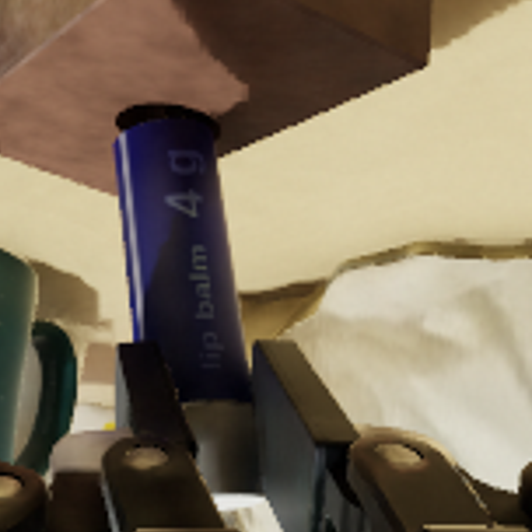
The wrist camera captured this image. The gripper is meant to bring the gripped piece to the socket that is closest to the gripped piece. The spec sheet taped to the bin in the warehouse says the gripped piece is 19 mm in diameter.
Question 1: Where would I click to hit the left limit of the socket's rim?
(115,120)

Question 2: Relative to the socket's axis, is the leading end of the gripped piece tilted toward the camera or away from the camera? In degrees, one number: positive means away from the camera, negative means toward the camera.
+3

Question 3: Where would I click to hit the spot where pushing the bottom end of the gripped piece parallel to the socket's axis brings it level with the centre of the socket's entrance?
(164,126)

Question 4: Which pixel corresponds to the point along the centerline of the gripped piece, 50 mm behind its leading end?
(196,401)

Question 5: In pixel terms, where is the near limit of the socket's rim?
(171,103)

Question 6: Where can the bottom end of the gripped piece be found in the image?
(162,140)

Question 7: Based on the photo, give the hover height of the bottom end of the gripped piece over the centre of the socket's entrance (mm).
2.9 mm

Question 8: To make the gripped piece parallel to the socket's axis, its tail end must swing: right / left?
left

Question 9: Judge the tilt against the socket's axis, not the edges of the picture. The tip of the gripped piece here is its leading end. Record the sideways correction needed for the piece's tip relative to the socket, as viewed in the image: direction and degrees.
Right, 13°

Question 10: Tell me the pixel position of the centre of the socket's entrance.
(167,127)

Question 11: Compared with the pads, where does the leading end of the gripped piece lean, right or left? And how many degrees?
left, 2°
